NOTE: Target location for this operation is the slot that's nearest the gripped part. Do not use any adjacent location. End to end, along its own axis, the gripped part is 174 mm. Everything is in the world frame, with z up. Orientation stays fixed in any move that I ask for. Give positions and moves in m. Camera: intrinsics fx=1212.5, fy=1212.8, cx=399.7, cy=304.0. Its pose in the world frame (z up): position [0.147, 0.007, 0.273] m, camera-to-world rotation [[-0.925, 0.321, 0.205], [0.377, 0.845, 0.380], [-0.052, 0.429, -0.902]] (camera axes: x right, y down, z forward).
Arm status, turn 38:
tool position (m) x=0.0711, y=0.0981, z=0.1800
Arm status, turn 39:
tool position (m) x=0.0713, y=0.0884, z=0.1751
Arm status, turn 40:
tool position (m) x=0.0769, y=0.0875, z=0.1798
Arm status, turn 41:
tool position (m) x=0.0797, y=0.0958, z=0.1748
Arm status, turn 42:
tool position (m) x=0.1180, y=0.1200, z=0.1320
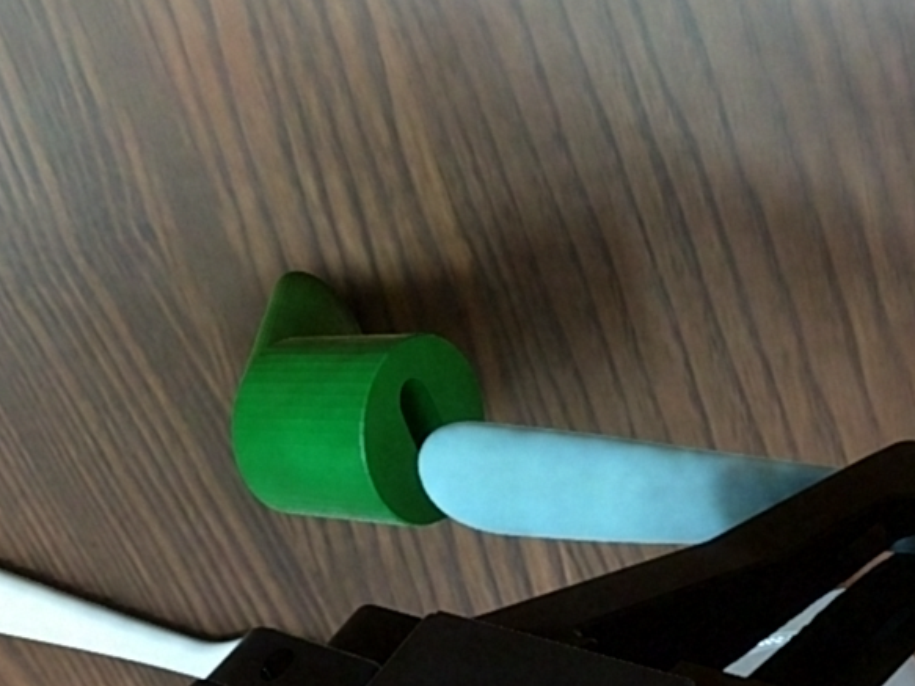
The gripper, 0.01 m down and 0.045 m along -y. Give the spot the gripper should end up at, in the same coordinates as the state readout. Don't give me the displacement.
x=0.1180, y=0.0750, z=0.1220

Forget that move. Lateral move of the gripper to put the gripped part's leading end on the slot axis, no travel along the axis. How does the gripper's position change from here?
x=-0.0130, y=0.0094, z=-0.0203
